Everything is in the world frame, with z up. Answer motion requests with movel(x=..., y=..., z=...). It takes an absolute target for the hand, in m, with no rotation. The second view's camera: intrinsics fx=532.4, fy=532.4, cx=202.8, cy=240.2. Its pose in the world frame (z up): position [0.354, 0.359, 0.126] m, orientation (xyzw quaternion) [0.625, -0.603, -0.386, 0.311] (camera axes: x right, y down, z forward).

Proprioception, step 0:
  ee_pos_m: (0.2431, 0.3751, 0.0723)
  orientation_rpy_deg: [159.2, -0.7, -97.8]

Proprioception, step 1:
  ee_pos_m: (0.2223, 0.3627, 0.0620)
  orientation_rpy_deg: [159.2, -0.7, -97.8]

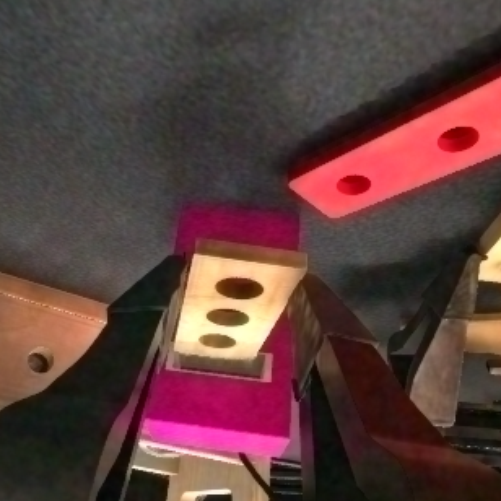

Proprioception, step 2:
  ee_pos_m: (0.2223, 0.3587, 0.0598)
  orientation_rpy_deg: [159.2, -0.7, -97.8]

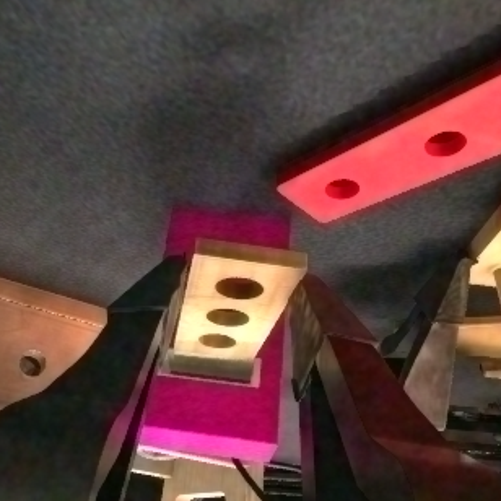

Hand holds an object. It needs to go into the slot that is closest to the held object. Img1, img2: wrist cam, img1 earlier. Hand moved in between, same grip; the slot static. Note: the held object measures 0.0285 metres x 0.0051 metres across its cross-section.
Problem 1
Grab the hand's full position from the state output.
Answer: (0.2223, 0.3587, 0.0598)
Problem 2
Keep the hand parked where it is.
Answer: movel(x=0.2223, y=0.3587, z=0.0598)
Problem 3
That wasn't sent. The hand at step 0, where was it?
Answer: (0.2431, 0.3751, 0.0723)
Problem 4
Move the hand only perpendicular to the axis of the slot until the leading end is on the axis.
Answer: movel(x=0.2223, y=0.3602, z=0.0657)
